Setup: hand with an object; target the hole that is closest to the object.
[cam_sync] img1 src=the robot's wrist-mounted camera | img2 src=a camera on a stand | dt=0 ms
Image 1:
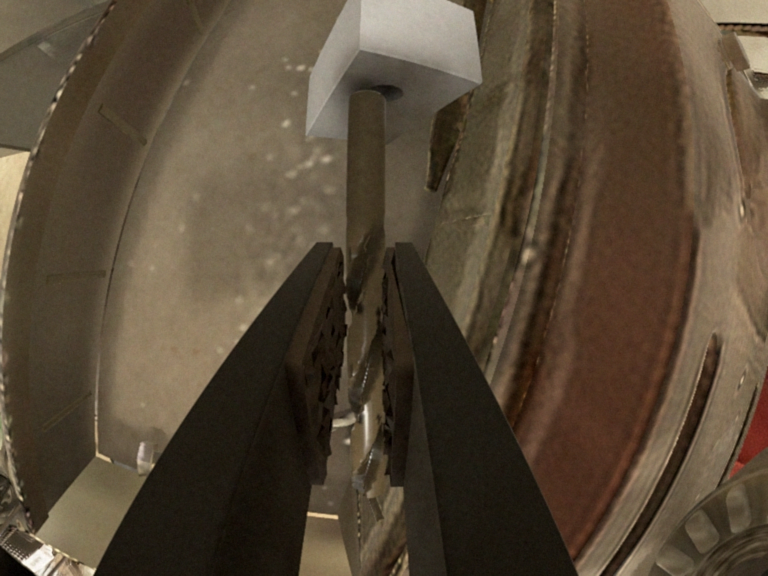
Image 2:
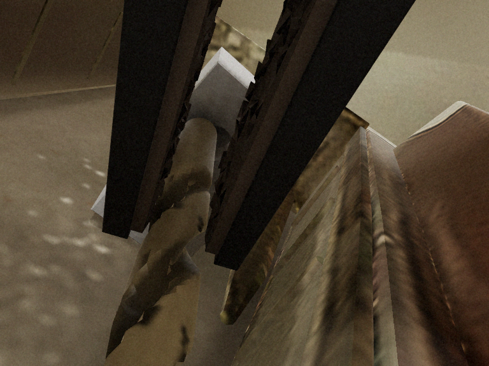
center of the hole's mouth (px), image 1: (384, 93)
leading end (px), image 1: (366, 97)
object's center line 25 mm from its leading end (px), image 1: (365, 180)
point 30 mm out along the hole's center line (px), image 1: (384, 191)
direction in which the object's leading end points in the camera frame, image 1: [0.00, -1.00, -0.07]
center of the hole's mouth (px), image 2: (213, 143)
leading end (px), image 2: (199, 134)
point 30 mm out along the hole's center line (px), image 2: (207, 184)
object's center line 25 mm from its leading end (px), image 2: (192, 164)
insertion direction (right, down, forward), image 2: [-0.01, -0.41, 0.91]
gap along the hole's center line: 2 mm
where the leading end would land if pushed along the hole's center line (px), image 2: (199, 131)
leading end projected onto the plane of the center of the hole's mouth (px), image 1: (367, 90)
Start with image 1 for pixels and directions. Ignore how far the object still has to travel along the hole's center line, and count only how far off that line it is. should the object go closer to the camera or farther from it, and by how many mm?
farther from the camera, 2 mm
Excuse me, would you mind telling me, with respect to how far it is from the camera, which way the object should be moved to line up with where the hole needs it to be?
Farther from the camera
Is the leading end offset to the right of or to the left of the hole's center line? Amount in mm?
5 mm left
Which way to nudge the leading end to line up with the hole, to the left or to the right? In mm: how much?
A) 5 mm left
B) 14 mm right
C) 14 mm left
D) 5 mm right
D
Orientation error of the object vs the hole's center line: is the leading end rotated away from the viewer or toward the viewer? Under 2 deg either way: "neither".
neither
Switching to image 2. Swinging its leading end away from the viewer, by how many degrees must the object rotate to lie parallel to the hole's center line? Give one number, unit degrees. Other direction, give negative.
-1
